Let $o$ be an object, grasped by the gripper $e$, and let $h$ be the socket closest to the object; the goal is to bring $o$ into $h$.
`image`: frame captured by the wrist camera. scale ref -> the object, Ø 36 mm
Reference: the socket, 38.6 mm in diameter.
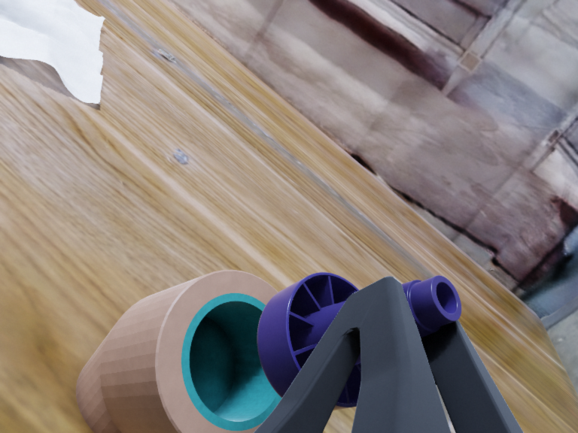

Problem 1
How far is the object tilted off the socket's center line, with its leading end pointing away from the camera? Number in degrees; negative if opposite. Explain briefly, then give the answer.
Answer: If it were straight, the object would be seen about 43° from end-on
It's seen about 42° from end-on
Its back end leans 43 - 42 = 1° toward the camera, so its leading end points away from the camera
=> 1
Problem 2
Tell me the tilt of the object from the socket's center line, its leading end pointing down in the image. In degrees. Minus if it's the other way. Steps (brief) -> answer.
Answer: Leading end at [303, 348]
30 mm back along its center line: [380, 321]
If it were straight, that would be at [385, 337]
The difference has a component of 16.3 px up in the image
At about 4.18 px/mm, that's 16.3 / 4.18 = 3.9 mm
Its back end leans asin(3.9 / 30) = 7° that way, so its leading end points down in the image
=> 7
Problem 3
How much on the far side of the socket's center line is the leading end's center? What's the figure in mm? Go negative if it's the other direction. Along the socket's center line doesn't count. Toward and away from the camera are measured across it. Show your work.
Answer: Leading end at [303, 348], socket at [240, 358]
Gap along the axis ≈ 31.6 mm
Pushed straight in, it lands at [238, 357]
Its miss has a component of 1.4 px toward the camera
Scale that way ≈ 2.45 px/mm
Offset = 1.4 / 2.45 = 0.6 mm
=> -0.6
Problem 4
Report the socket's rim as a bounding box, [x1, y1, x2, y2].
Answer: [189, 301, 284, 421]
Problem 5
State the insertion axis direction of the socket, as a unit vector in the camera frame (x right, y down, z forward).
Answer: [-0.66, 0.28, 0.70]
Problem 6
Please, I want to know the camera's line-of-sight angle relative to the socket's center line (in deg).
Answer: 36°
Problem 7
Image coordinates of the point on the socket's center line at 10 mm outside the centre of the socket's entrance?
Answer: [258, 356]
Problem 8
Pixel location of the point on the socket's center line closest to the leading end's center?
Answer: [304, 350]
